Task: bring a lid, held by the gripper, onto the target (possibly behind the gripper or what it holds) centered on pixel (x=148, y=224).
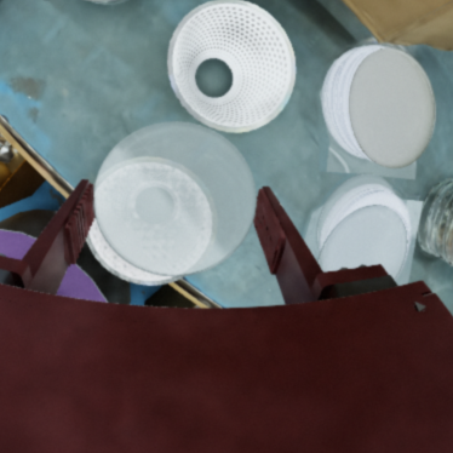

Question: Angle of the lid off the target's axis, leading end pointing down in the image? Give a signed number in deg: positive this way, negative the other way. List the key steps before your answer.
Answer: Leading end at (174, 203)
10 mm back along its center line: (174, 209)
If it were straight, that would be at (174, 208)
The difference has a component of 1.7 px down in the image
At about 1.99 px/mm, that's 1.7 / 1.99 = 0.9 mm
Its back end leans asin(0.9 / 10) = 5° that way, so its leading end points up in the image
Final answer: -5
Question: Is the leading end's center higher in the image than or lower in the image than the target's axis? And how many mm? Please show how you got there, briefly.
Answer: Leading end at (174, 203), target at (148, 224)
Gap along the axis ≈ 10.8 mm
Pushed straight on, it lands at (174, 199)
Its miss has a component of 25.6 px up in the image
Scale that way ≈ 1.73 px/mm
Offset = 25.6 / 1.73 = 14.8 mm
Final answer: 14.8 mm higher
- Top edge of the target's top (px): (148, 156)
